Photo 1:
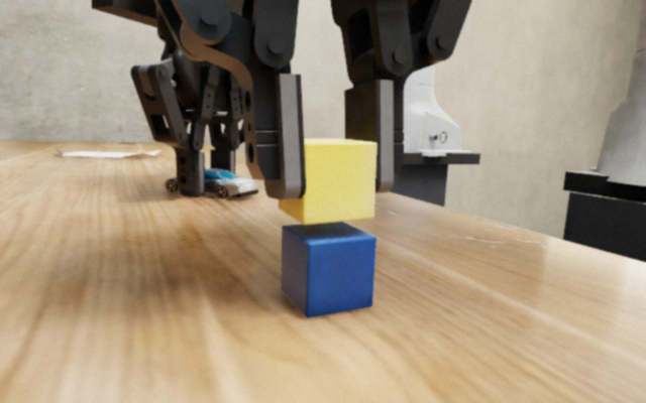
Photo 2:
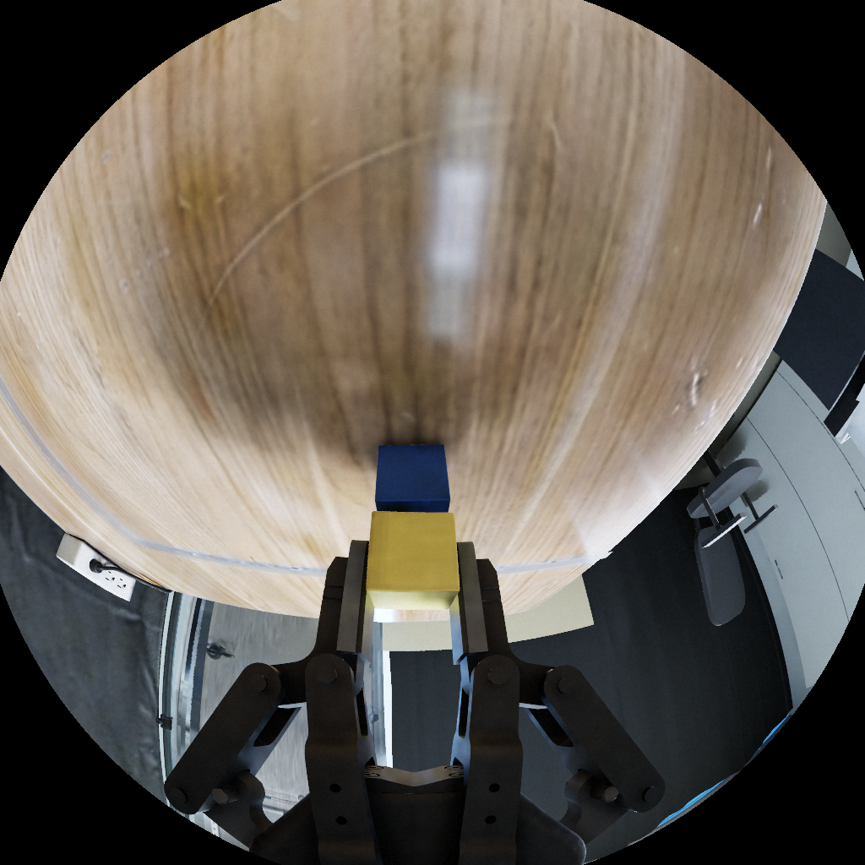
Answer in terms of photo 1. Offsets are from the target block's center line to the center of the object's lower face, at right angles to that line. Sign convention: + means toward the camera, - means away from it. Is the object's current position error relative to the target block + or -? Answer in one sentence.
The error is -.
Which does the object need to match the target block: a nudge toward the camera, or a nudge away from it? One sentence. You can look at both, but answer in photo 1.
It needs a nudge toward the camera.
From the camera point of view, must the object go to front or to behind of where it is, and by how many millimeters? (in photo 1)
To front, 2.2 mm
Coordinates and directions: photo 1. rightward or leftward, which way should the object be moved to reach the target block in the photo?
rightward
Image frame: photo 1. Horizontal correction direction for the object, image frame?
right
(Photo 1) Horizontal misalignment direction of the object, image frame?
left
